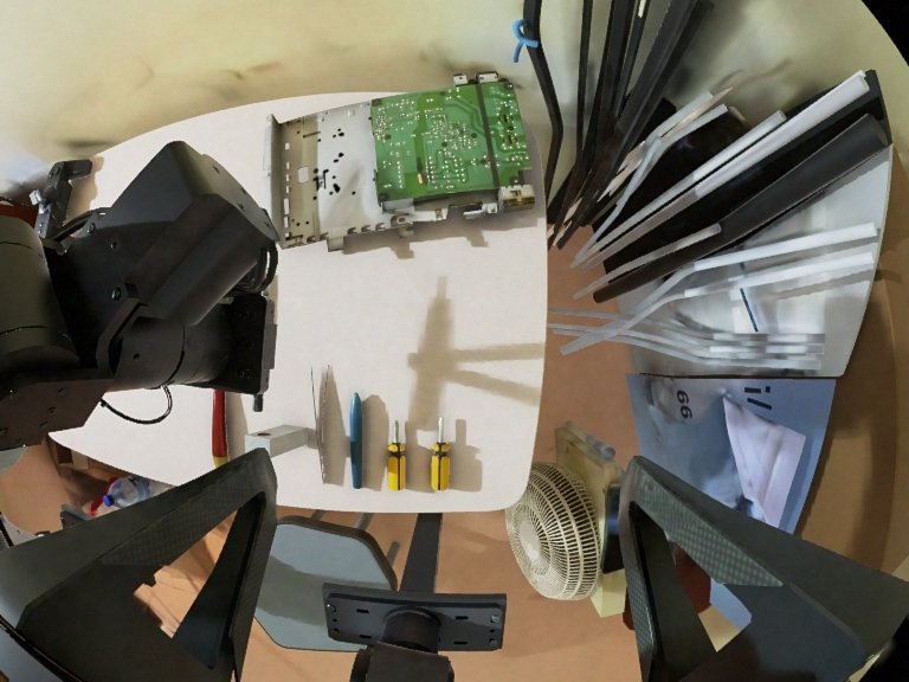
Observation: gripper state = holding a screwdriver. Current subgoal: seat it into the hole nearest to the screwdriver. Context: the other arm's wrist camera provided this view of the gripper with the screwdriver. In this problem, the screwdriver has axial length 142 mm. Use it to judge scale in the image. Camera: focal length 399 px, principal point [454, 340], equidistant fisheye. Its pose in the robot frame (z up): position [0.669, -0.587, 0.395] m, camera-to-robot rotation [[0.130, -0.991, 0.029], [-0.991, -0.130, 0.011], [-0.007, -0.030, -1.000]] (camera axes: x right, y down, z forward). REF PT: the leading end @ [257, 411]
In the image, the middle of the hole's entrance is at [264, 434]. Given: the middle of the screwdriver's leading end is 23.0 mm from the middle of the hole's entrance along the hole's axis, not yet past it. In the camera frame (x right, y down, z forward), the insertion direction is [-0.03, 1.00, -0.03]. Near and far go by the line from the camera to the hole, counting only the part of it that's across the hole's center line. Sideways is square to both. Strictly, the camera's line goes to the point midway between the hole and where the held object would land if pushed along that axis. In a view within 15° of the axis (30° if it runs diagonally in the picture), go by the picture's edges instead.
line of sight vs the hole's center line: 78°
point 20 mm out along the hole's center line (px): [263, 413]
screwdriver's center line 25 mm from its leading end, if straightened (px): [257, 384]
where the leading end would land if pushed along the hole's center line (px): [258, 435]
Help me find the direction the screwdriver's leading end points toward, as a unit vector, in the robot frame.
[-1.00, -0.04, -0.03]
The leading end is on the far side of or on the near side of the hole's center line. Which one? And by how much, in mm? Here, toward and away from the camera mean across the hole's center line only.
Hard to tell from this view: probably between 24.0 mm to the near side and 2.0 mm to the near side. A closer look or another angle would help.
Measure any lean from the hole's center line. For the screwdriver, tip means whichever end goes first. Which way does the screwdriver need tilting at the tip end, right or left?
Right
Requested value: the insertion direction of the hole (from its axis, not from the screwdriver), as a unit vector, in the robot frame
[-1.00, -0.10, 0.00]
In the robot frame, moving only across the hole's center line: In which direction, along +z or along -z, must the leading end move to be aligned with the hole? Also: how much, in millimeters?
Hard to tell from this view: probably between 12.0 mm -z and 1.0 mm -z. A closer look or another angle would help.
